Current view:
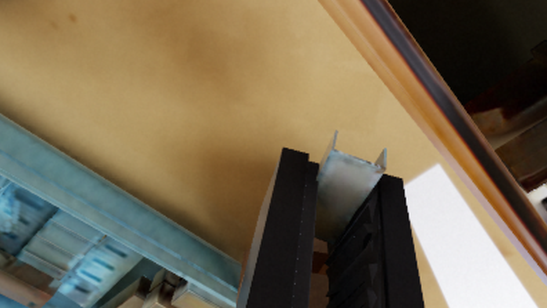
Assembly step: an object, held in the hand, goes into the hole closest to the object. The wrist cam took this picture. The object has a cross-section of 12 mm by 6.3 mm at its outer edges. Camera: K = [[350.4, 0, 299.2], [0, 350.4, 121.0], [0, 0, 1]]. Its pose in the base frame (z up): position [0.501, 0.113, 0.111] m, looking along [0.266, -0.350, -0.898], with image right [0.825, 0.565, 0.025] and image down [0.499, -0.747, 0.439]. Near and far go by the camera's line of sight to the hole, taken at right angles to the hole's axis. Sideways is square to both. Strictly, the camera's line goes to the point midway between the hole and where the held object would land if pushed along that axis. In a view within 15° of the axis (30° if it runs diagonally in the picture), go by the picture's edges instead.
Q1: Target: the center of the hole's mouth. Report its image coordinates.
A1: [311, 261]
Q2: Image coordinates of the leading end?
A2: [314, 226]
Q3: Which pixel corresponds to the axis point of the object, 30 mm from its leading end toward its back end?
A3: [354, 158]
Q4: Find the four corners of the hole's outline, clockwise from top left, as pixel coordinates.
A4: [292, 247], [331, 254], [331, 276], [291, 269]
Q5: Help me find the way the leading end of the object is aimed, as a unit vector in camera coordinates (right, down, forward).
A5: [-0.26, 0.70, 0.66]
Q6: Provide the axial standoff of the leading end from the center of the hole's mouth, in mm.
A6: 18.7 mm
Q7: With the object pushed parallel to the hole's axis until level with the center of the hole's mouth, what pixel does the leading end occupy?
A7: [297, 257]
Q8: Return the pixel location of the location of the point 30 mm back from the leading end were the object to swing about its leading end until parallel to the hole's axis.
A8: [352, 156]
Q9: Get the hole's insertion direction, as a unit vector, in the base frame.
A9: [0.32, -0.90, -0.29]
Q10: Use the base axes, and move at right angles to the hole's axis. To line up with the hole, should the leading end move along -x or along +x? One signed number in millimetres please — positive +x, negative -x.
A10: 4.3
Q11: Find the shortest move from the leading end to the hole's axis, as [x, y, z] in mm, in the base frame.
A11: [4.3, 1.4, 0.4]
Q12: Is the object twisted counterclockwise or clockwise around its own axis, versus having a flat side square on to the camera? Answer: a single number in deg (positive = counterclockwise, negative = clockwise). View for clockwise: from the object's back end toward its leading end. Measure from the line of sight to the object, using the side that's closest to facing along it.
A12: 16
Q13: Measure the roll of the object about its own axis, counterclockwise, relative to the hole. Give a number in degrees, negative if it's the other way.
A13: -10
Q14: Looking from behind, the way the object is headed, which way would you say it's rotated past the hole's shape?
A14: Clockwise.
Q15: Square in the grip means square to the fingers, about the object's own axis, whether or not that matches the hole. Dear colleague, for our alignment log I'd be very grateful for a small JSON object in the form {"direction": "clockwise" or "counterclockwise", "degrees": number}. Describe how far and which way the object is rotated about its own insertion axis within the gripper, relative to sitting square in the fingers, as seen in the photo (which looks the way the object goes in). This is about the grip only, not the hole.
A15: {"direction": "clockwise", "degrees": 7}
